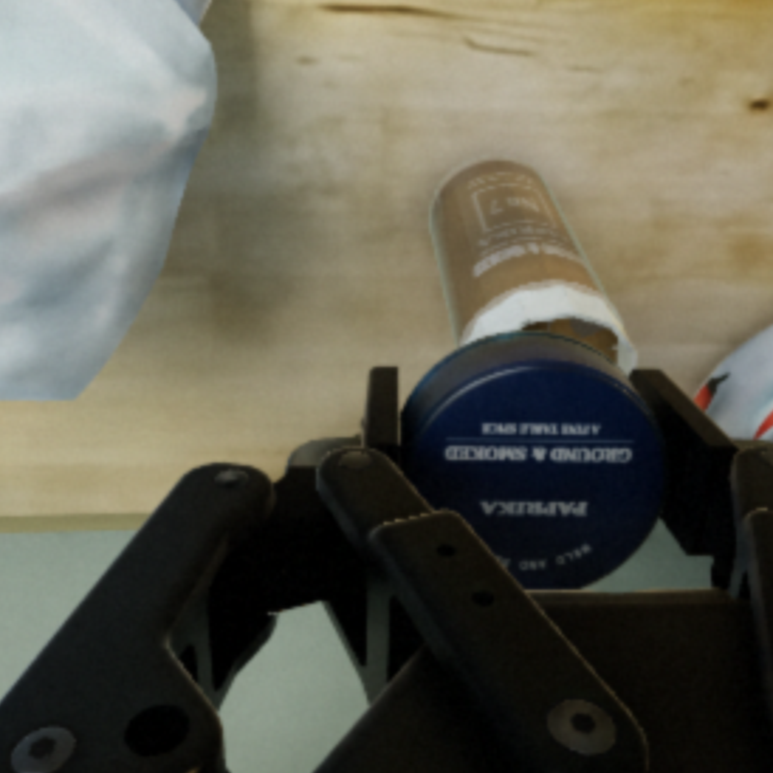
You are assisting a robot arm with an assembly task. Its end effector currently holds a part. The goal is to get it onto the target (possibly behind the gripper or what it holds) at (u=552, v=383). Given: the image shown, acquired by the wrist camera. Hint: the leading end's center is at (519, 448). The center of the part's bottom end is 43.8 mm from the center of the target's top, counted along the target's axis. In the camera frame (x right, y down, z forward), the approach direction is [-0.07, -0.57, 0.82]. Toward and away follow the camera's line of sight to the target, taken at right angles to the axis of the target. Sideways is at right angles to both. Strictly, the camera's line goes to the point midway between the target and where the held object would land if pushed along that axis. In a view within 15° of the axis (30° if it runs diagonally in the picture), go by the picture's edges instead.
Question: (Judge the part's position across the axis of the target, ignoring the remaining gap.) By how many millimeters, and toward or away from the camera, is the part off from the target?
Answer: 25 mm toward the camera.
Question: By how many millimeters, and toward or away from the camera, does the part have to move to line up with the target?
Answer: 25 mm away from the camera.
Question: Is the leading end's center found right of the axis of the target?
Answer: No
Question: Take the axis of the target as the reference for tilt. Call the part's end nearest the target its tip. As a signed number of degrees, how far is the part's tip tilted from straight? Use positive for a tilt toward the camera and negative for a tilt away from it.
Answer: -16°
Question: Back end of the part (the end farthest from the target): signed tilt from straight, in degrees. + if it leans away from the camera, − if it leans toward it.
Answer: -16°
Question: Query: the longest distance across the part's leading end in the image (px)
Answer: 254 px
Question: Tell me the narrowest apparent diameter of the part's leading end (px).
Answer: 224 px
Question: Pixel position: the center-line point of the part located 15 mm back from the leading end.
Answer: (534, 486)
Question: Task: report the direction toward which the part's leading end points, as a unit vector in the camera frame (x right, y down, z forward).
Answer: [-0.02, -0.33, 0.95]
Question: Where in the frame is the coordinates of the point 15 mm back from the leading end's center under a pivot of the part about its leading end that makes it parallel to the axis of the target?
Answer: (536, 503)
